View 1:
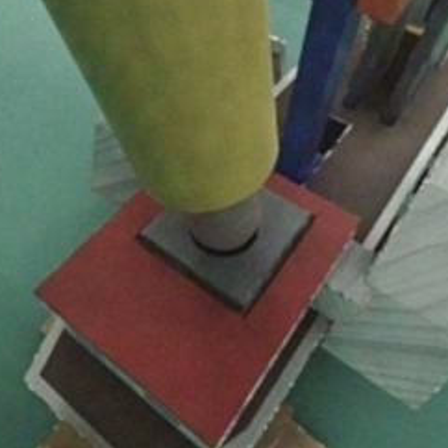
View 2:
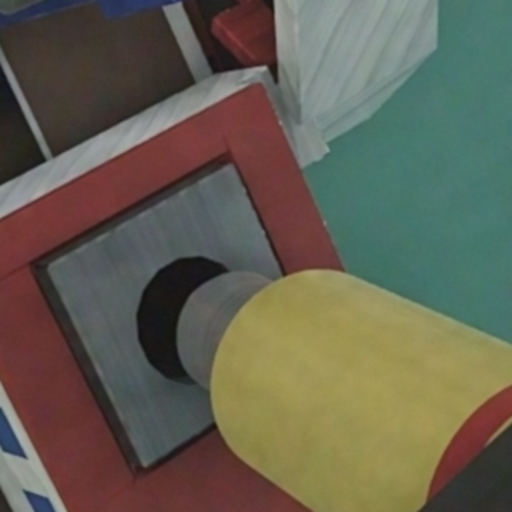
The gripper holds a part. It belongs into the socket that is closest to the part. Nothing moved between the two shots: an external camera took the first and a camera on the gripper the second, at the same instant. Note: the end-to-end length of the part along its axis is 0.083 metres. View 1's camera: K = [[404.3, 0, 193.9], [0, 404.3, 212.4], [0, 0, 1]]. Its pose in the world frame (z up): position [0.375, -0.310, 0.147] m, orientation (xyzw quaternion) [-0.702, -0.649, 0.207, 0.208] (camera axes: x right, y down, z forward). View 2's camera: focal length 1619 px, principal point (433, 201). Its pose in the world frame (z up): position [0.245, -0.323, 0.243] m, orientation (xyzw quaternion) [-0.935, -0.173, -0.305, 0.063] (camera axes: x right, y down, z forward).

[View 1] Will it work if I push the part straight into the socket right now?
Not yet. Swing the part's tail end 11 deg right, pivoting on its leading end. Move the part 2 mm away from the camera. Then slide it straight in.
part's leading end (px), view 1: (226, 223)
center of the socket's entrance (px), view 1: (223, 225)
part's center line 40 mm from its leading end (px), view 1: (173, 46)
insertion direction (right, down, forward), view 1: [0.02, 0.56, 0.83]
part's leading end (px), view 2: (224, 325)
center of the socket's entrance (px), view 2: (194, 320)
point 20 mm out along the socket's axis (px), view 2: (284, 329)
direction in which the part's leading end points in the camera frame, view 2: [-0.52, -0.17, 0.84]
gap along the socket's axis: 4 mm
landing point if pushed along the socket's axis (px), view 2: (208, 324)
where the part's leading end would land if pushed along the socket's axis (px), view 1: (225, 233)

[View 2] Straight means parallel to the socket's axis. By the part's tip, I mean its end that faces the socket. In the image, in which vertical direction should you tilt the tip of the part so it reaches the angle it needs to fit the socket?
Down

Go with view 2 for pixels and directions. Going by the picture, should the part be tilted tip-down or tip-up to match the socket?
tip-down
